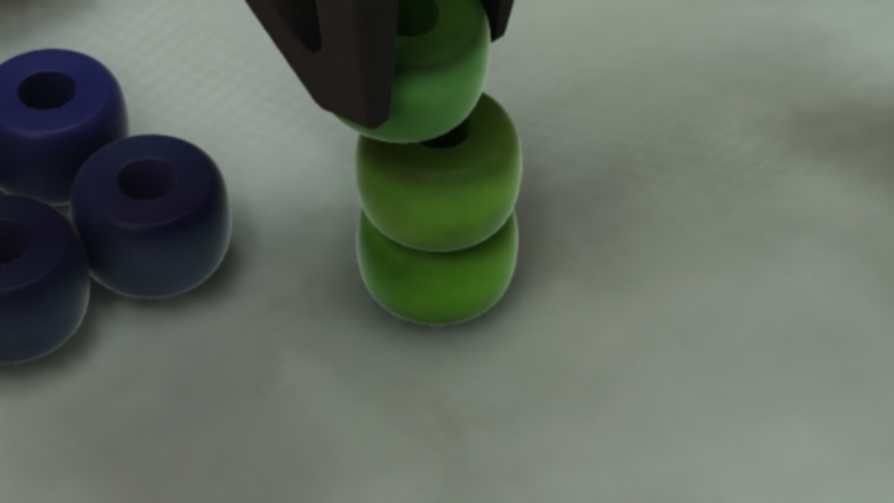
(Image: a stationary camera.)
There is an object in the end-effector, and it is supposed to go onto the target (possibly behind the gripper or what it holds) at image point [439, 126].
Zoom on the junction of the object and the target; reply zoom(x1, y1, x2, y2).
zoom(160, 0, 540, 380)
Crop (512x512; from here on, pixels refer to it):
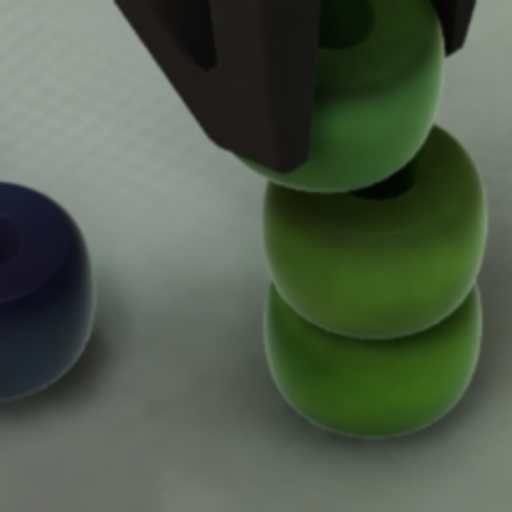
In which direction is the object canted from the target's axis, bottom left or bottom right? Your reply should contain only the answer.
Left
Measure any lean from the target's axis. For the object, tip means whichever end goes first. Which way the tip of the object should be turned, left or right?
It should be turned to the right.
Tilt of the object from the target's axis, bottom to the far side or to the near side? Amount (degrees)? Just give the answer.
Far side, 6 deg
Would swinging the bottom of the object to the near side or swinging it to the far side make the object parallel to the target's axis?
Near side
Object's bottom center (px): (319, 119)
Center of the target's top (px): (375, 170)
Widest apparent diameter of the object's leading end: 210 px
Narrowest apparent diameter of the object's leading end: 156 px
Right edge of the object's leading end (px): (424, 126)
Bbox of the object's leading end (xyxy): [215, 43, 423, 199]
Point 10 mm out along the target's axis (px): (378, 110)
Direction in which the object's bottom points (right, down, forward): [-0.08, 0.60, 0.79]
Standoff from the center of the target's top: 8.6 mm
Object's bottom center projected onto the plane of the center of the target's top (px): (319, 170)
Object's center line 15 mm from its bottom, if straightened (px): (321, 26)
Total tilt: 7 deg
